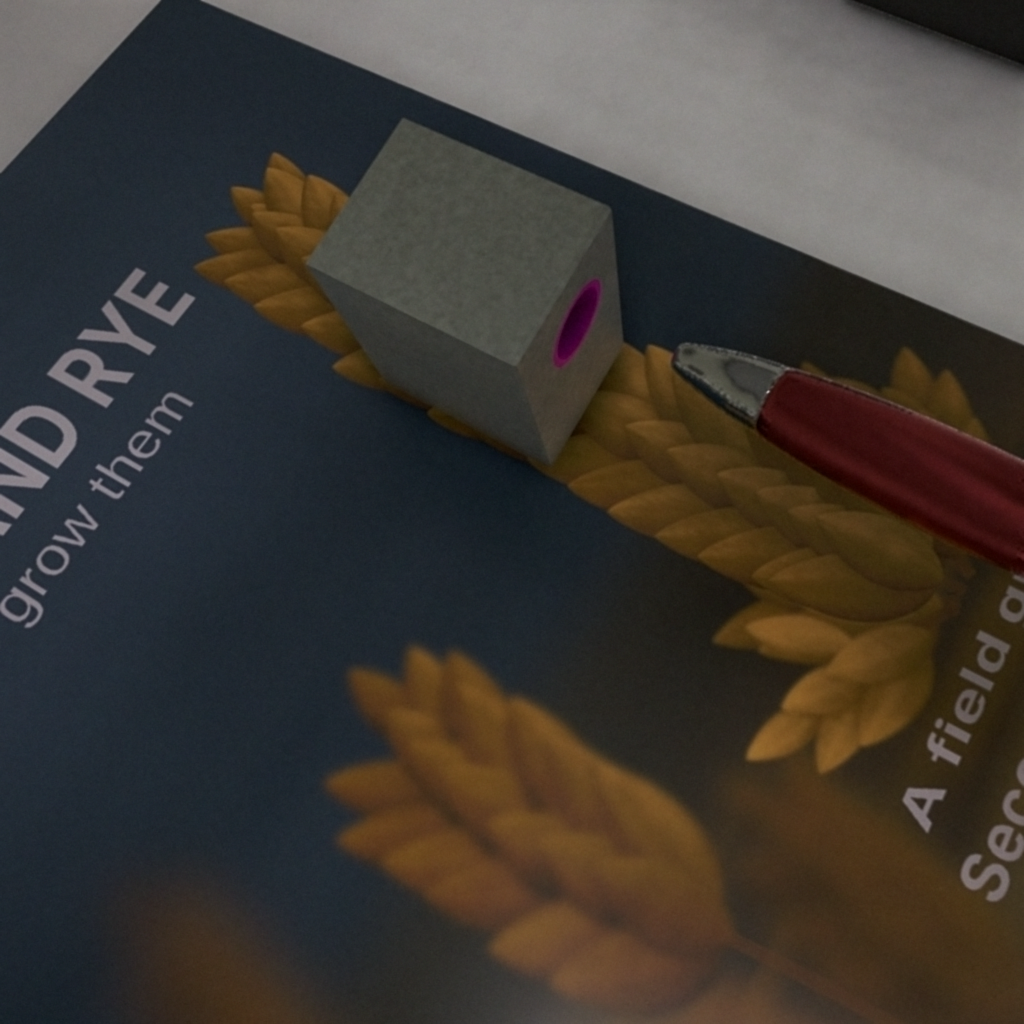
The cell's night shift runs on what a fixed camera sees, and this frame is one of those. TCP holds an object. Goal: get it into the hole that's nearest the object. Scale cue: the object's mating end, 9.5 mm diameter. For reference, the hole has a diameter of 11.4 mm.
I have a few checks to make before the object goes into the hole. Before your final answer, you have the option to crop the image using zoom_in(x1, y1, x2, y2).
zoom_in(500, 90, 990, 580)
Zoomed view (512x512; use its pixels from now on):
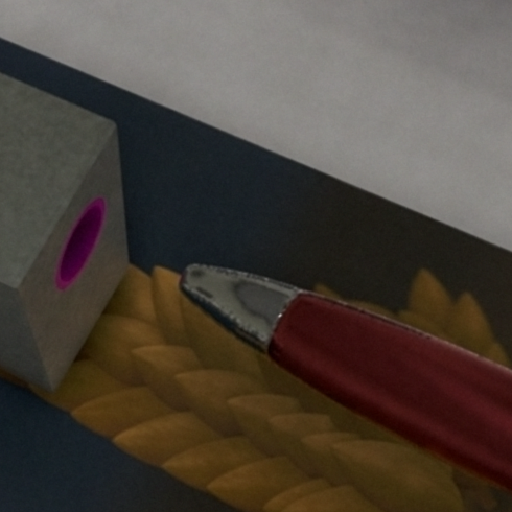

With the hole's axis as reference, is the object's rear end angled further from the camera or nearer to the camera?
Nearer

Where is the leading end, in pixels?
x=185, y=277

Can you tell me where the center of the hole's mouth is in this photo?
x=81, y=244

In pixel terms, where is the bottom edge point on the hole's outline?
x=63, y=282

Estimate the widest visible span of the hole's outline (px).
83 px

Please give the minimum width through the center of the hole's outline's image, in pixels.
23 px

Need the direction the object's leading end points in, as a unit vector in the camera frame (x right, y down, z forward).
[-0.78, -0.47, 0.41]

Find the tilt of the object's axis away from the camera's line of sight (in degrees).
70°

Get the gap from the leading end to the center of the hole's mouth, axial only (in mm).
15.4 mm

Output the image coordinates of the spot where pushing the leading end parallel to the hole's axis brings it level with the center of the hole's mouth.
x=85, y=230

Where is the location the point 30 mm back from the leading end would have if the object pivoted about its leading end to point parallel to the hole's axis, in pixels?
x=397, y=376
